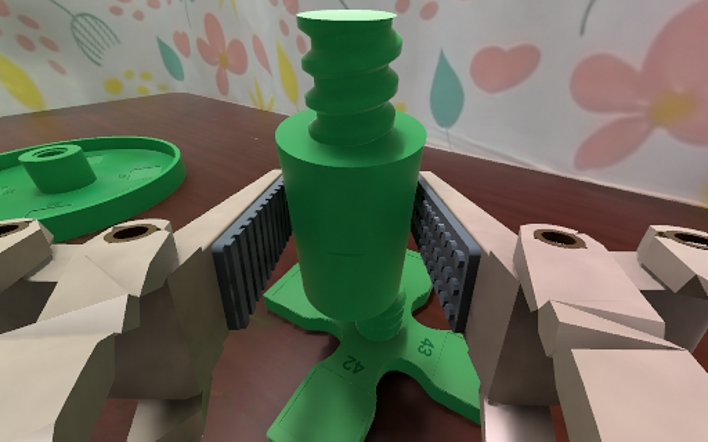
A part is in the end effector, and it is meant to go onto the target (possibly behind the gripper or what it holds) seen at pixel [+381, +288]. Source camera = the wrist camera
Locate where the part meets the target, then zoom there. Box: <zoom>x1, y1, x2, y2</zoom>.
<zoom>190, 80, 470, 360</zoom>
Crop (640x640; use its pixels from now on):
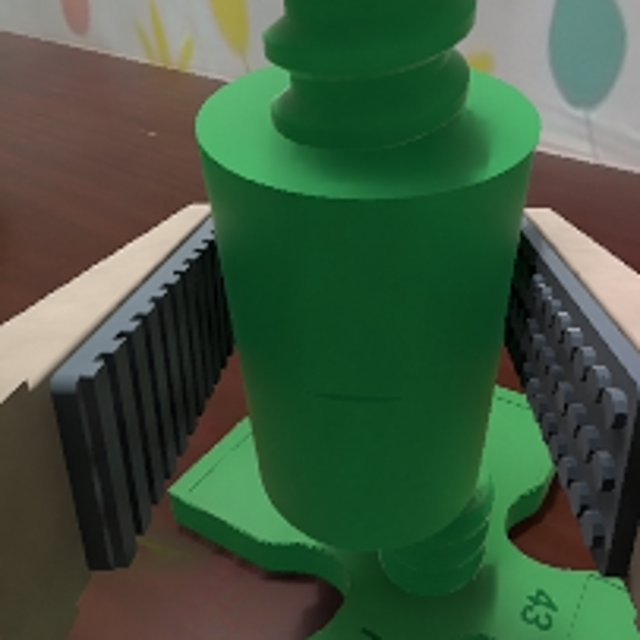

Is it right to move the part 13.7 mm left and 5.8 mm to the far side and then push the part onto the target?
Not yet. That move goes the wrong way. Swing the part's top 7.0° to the far side, pivoting on its bottom. Move the part 13.7 mm right and 5.8 mm to the far side. Then guide it straight on.
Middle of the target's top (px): (437, 474)
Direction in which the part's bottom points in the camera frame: [0.00, 0.75, 0.66]
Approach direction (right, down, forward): [-0.02, 0.83, 0.56]
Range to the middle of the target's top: 13.9 cm
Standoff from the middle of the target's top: 11.5 mm
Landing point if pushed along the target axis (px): (369, 491)
